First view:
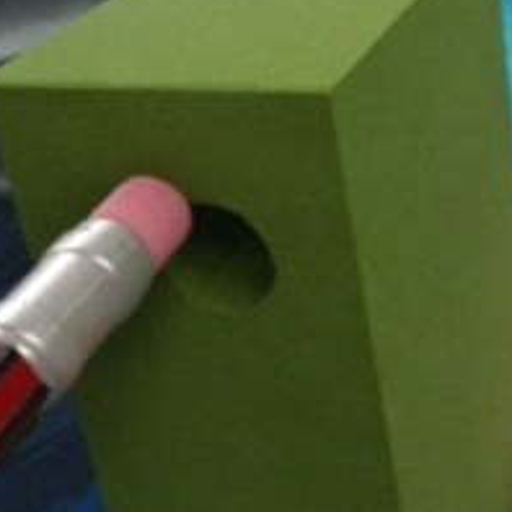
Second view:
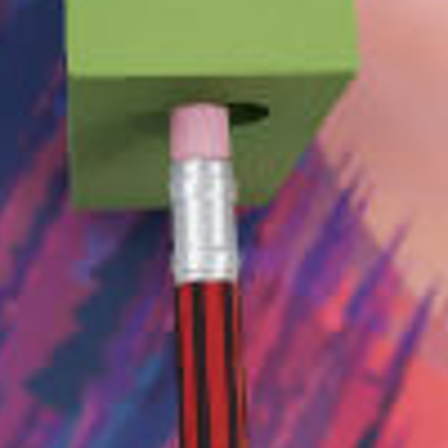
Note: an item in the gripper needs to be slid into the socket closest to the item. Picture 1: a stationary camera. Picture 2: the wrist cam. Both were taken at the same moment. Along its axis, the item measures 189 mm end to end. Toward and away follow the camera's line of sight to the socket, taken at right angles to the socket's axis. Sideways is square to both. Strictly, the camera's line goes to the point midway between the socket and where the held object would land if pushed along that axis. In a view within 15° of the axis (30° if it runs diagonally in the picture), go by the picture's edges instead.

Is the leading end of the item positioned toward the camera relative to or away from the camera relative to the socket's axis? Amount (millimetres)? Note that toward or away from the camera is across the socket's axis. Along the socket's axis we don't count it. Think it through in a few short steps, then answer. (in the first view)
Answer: The first view: leading end at (157, 207), socket at (215, 260)
The second view: leading end at (199, 109), socket at (225, 114)
Let g be the gap along the axis, d the offset away from the first view's camera, and s the offset to the right in the first view
s ≈ -6.9 mm
In the first view it looks -0.3 mm out along the axis: 0.7 g + 0.71 d + 0.03 s = -0.3
In the second view it looks -0.9 mm out along the axis: 0.96 g + 0.16 d + 0.23 s = -0.9
Solving: g = 0.9 mm, d = -1.0 mm
=> 1.0 mm toward
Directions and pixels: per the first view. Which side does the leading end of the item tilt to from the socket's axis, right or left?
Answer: Left
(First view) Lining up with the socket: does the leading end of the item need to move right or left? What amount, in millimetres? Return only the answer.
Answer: 6.9 mm right
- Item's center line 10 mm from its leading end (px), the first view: (94, 276)
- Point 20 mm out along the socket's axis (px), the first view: (86, 410)
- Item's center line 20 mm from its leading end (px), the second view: (206, 267)
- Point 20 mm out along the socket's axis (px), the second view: (233, 265)
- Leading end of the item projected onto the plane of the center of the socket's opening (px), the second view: (198, 102)
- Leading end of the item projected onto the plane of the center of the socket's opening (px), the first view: (163, 202)
